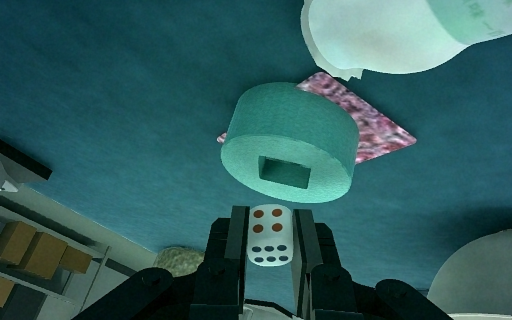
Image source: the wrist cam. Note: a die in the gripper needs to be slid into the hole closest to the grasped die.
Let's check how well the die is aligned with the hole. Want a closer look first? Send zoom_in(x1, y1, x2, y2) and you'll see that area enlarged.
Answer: zoom_in(200, 120, 380, 300)
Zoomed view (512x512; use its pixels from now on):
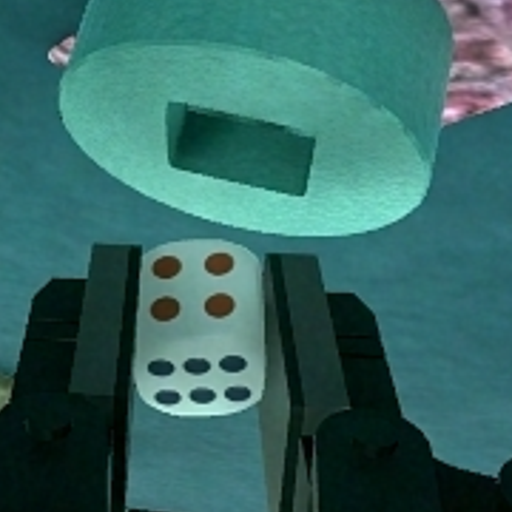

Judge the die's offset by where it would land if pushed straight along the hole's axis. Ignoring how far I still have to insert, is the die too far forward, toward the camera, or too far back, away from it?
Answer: It's too far forward.

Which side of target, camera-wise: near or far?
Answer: Near.

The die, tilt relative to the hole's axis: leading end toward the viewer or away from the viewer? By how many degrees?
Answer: 20° away

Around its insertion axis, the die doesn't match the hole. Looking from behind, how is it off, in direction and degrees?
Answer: Counter-clockwise by 9°

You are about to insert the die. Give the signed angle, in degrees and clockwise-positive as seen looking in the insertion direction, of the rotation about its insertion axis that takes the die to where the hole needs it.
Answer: +9°

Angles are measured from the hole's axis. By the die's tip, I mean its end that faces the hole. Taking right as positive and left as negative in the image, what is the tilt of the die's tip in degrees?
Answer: -10°

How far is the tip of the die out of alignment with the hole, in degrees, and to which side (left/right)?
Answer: 10 degrees, left

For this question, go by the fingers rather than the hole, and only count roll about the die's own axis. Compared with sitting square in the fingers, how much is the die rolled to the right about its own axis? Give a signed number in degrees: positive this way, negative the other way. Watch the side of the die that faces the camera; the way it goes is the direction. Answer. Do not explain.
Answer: -10

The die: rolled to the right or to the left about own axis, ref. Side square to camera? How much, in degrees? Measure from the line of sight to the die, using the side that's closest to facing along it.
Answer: 8° left
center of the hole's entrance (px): (238, 150)
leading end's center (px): (202, 276)
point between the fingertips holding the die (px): (201, 335)
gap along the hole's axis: 2.2 cm
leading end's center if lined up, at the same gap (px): (202, 283)
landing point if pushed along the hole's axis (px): (237, 143)
